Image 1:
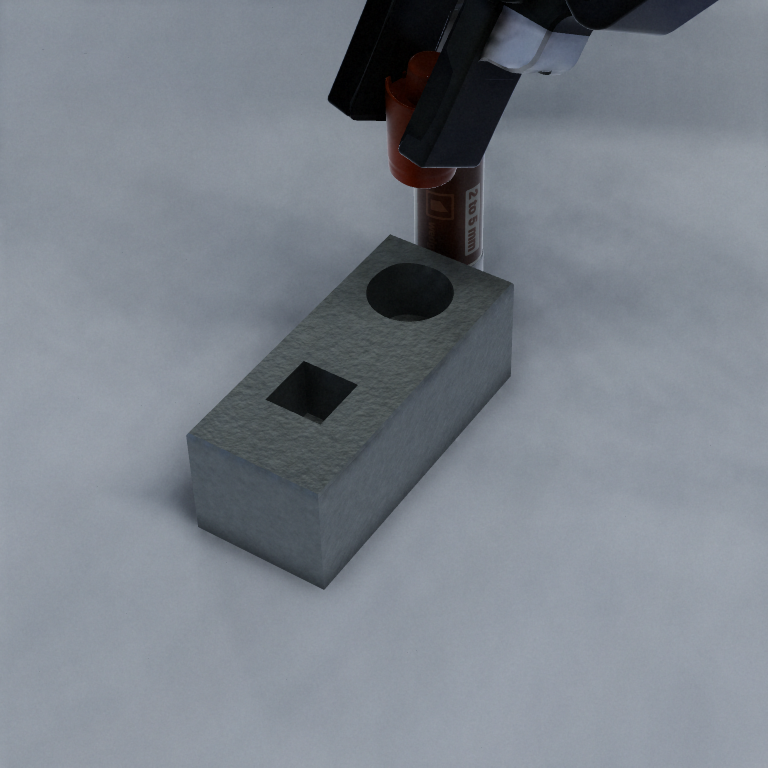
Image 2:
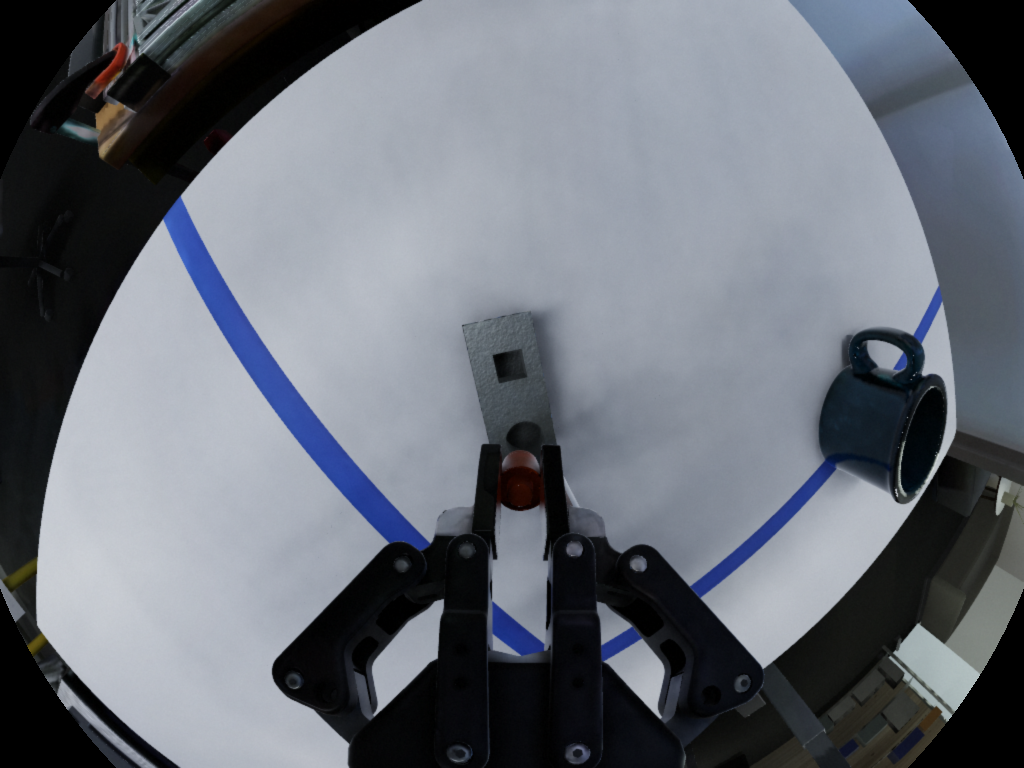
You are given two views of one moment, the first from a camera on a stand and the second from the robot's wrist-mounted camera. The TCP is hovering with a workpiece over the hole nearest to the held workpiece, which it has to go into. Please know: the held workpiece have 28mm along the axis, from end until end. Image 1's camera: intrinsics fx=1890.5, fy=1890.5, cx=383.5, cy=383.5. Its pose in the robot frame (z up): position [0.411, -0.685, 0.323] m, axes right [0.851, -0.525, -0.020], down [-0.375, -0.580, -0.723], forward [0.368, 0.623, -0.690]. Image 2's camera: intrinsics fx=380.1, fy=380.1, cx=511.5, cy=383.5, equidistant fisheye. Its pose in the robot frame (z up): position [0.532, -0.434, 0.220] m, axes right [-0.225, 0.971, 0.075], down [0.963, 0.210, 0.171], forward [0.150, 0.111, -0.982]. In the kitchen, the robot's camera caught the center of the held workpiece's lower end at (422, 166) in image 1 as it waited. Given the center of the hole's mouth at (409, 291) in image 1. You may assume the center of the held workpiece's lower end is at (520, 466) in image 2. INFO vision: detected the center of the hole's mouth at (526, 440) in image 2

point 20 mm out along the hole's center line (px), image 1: (408, 225)
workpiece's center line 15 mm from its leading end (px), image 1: (426, 112)
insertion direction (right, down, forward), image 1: [0.02, 0.72, 0.69]
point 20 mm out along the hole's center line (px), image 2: (530, 453)
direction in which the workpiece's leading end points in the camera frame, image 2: [0.02, -0.16, 0.99]
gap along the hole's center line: 42.0 mm
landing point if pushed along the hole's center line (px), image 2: (512, 436)
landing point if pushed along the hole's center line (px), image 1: (423, 310)

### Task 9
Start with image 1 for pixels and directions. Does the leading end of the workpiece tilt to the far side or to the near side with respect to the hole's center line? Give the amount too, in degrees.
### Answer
4 deg to the far side

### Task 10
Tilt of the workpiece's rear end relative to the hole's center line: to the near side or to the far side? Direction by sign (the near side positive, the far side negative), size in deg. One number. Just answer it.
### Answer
+4

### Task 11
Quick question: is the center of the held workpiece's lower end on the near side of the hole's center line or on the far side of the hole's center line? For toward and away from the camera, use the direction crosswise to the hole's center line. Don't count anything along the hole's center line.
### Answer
near side

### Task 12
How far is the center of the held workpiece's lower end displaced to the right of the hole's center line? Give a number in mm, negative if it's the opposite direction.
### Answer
+3.2

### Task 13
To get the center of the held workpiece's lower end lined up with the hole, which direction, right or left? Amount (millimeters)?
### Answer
3.2 mm left
